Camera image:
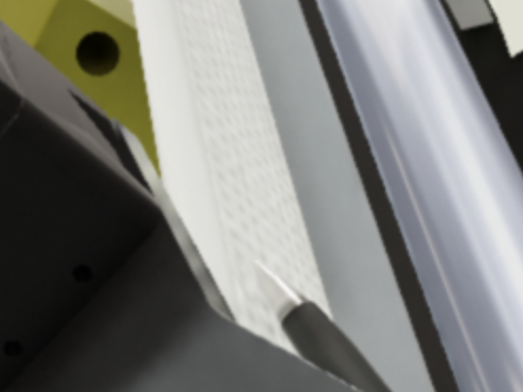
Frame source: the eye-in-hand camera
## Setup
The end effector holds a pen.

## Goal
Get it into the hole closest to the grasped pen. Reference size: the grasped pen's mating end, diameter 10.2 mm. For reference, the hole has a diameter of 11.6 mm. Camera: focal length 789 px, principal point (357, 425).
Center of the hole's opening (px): (98, 54)
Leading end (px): (254, 263)
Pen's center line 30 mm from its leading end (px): (339, 367)
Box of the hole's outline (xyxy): [75, 31, 119, 76]
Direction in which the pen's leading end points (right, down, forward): [-0.59, -0.74, 0.32]
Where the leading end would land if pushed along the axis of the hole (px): (104, 62)
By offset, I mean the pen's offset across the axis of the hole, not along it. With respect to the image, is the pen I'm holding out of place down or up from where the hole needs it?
down
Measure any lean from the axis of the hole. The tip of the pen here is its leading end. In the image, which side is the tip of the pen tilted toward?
Left
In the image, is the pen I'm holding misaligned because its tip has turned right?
No
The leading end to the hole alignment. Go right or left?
Left
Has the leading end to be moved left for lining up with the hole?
Yes
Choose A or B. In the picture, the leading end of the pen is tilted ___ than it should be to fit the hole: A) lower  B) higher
B
